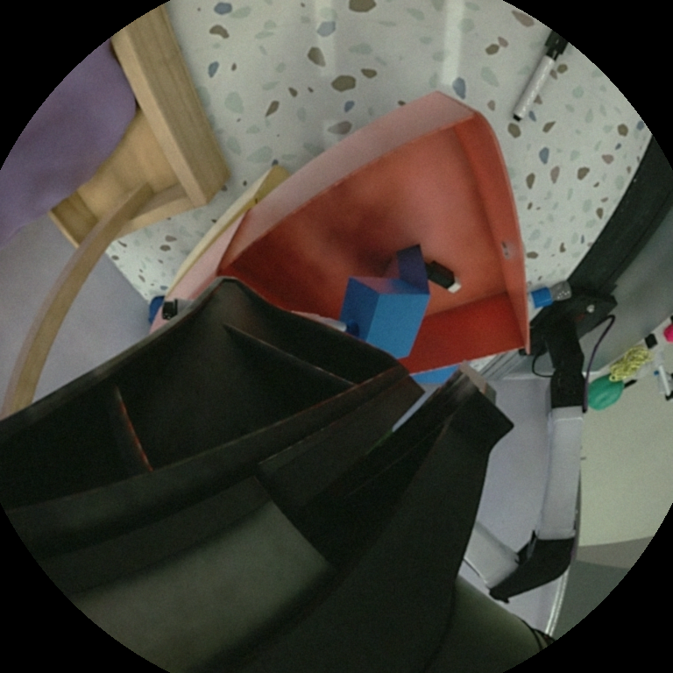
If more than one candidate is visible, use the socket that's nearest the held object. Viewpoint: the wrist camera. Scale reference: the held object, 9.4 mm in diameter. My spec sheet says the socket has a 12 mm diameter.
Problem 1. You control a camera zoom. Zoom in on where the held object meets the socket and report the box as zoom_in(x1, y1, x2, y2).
zoom_in(300, 270, 400, 370)
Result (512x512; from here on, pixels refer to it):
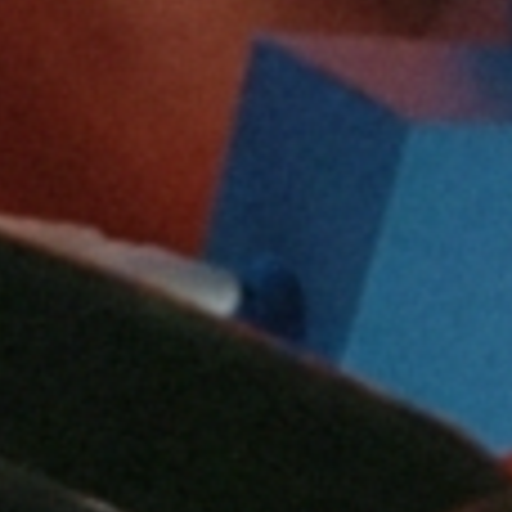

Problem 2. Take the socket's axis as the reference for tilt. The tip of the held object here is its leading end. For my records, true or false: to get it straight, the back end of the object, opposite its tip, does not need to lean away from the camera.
False

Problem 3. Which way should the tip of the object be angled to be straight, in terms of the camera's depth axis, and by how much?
Toward the camera, 10°
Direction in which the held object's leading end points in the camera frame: [0.71, 0.04, 0.70]
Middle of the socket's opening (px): x=271, y=310

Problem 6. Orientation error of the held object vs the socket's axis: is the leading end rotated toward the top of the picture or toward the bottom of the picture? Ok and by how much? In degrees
Down, 8°
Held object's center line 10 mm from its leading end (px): x=188, y=288
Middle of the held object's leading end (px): x=255, y=295
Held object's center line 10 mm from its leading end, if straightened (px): x=178, y=302
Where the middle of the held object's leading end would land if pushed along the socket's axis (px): x=271, y=293
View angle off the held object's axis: 43°
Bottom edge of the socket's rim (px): x=277, y=365

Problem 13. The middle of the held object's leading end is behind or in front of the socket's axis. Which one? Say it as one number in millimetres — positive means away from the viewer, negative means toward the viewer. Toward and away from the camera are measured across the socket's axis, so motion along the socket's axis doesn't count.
0
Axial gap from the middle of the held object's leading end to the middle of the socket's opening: 2 mm
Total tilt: 13°
